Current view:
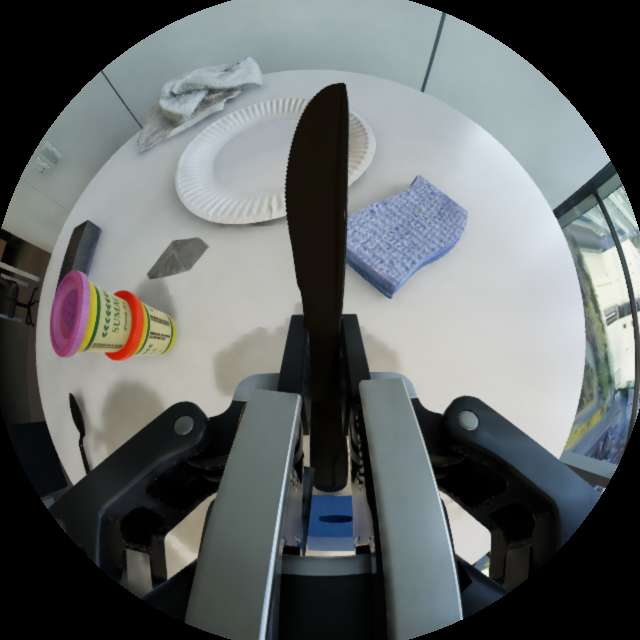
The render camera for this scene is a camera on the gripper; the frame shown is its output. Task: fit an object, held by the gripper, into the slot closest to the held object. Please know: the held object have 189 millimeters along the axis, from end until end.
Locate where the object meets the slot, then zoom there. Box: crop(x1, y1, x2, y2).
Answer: crop(250, 380, 410, 540)
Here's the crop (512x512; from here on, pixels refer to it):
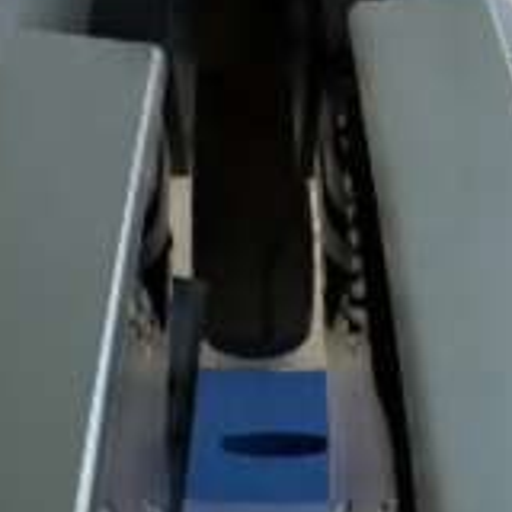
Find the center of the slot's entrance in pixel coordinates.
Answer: (274, 444)
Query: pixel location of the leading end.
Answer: (254, 355)
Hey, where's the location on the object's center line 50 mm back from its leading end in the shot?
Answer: (253, 177)
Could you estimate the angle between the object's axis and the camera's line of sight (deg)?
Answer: 30°
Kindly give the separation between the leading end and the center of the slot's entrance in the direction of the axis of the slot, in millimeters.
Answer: 27 mm
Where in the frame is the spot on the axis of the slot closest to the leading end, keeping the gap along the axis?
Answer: (279, 387)
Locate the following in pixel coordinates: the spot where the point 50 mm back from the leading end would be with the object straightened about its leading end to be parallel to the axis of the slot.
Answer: (258, 174)
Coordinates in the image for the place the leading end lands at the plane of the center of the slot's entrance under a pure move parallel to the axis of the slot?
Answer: (252, 416)
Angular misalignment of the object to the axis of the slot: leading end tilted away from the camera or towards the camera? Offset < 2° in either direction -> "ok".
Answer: ok
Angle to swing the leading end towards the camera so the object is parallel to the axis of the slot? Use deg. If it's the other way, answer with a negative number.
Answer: 1
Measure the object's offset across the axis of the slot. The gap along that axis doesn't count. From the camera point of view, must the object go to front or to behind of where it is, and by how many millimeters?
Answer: To front, 7 mm
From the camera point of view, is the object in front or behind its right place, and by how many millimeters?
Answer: Behind, 7 mm
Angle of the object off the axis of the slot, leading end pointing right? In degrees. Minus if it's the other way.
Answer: 1
